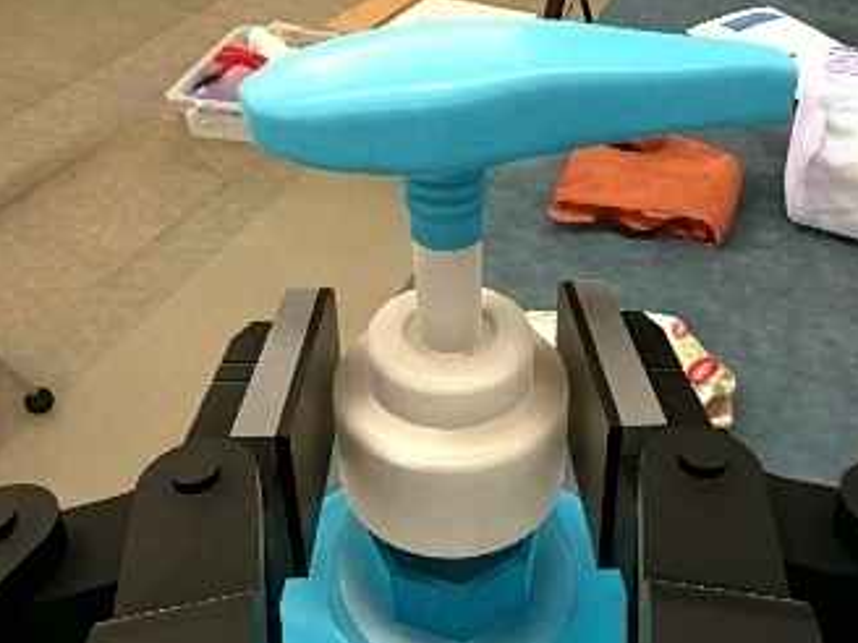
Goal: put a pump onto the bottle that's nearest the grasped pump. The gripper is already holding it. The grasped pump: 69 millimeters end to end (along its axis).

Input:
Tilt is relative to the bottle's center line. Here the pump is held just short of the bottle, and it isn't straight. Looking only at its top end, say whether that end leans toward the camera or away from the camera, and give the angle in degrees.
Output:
Away from the camera, 7°
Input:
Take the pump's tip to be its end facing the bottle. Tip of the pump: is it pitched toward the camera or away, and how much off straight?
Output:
Toward, 7°
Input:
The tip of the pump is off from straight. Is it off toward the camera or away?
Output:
toward
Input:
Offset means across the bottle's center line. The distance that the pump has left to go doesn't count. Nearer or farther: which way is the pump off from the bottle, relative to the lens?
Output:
Farther
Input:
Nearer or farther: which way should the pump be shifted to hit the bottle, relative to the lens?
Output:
Nearer
